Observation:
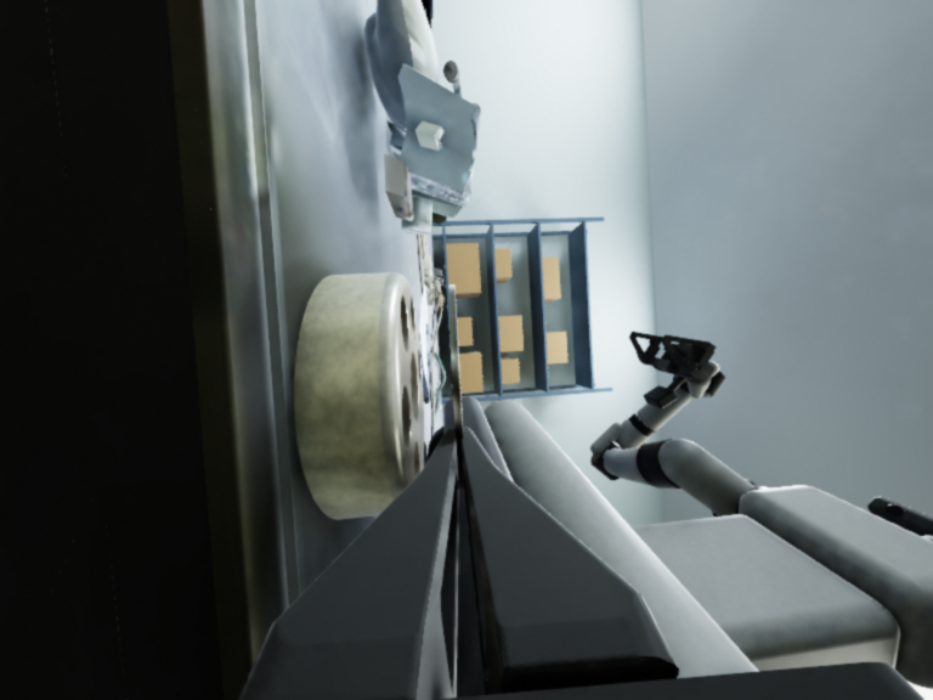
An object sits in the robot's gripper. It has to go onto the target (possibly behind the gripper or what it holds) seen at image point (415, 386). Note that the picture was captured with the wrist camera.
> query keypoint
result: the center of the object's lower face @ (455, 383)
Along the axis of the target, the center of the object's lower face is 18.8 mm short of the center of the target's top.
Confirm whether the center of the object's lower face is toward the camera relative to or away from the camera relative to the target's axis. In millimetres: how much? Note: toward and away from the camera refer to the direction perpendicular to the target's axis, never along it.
Hard to tell from this view: somewhere between 11.0 mm toward and 12.0 mm away. A closer look or another angle would help.
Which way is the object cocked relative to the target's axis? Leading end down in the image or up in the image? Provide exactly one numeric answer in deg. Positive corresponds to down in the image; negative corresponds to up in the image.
-1
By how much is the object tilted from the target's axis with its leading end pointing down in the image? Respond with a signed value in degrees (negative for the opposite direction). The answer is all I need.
-1
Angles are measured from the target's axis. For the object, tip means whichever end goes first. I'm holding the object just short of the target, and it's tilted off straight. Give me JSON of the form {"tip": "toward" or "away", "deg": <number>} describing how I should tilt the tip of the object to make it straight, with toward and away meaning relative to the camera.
{"tip": "toward", "deg": 3}
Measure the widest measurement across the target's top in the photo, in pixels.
229 px
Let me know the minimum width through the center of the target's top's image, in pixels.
25 px
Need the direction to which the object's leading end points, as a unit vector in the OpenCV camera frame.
[-1.00, 0.06, -0.03]
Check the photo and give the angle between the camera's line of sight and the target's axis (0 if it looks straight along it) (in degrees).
84°
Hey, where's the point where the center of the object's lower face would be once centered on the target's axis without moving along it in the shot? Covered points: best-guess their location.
(455, 383)
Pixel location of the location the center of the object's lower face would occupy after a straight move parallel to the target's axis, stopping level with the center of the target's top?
(415, 386)
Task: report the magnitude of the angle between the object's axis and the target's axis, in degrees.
3°
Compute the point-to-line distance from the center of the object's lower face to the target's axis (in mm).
0.6 mm
